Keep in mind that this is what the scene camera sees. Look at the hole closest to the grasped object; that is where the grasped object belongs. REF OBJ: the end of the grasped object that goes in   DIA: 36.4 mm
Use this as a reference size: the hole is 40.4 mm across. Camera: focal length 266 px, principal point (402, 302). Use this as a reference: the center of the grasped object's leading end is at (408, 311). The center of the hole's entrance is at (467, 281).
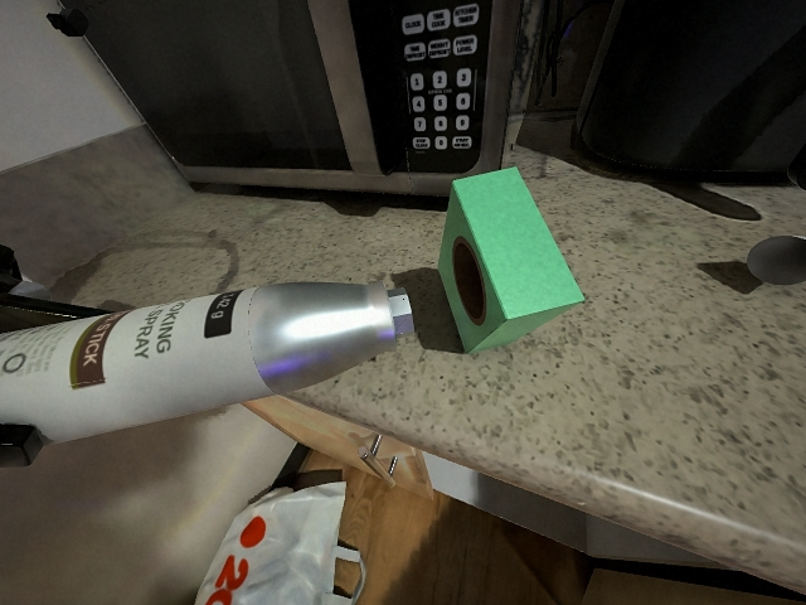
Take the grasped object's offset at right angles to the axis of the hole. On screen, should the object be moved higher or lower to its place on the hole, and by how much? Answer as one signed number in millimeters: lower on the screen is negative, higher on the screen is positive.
+7.7 mm

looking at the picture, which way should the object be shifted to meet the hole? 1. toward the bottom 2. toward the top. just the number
2

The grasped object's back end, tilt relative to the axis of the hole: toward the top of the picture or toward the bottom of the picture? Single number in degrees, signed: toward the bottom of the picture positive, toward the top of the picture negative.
-2.3

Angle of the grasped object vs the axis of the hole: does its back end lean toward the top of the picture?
yes

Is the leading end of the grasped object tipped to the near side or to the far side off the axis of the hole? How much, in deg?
2.9° to the far side
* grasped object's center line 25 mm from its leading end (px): (360, 321)
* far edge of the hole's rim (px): (457, 284)
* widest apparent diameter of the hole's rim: 78 px
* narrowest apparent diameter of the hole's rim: 24 px
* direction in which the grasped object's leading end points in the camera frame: [0.98, -0.19, 0.09]
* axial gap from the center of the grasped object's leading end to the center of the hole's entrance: 33.5 mm
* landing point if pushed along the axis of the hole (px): (471, 295)
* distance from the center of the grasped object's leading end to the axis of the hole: 7.9 mm
